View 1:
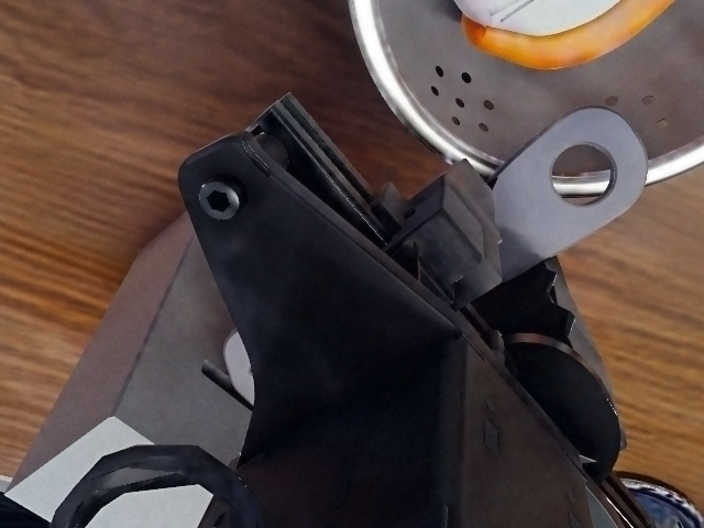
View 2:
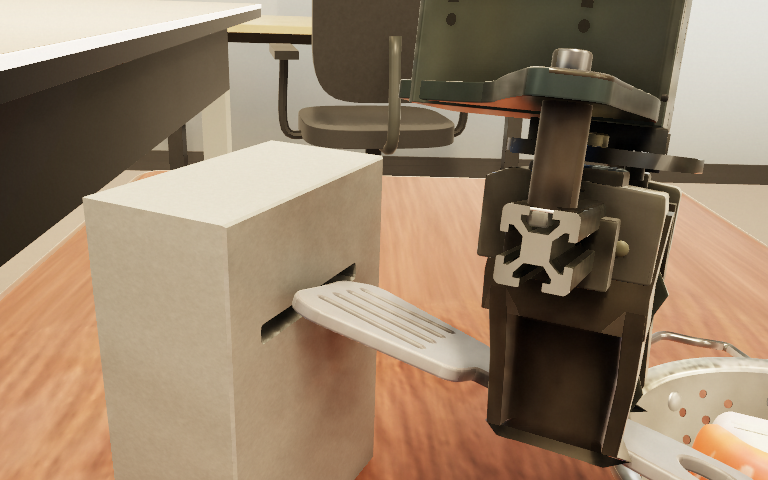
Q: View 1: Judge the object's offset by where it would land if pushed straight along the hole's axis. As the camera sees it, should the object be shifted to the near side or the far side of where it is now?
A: the far side
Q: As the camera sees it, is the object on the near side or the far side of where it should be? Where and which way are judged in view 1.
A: the near side
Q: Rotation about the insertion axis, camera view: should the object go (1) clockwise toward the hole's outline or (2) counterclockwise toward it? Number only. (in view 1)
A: 2
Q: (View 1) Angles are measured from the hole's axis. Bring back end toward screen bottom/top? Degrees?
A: Toward screen bottom, 5°
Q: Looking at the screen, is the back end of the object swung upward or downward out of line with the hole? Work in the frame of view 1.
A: upward
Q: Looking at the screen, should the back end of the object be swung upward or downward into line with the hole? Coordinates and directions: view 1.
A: downward
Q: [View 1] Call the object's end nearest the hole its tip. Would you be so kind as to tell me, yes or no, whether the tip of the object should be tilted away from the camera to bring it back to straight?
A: Yes
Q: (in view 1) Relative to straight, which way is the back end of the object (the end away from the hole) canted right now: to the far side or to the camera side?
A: Far side
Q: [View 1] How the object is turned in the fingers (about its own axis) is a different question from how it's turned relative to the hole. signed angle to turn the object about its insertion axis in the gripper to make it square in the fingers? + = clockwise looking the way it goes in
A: -5°
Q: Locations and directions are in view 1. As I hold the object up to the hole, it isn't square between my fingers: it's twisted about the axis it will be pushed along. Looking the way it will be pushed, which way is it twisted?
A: Clockwise
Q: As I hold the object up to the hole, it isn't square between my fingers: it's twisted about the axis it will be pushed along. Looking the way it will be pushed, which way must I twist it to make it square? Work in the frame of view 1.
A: Counterclockwise
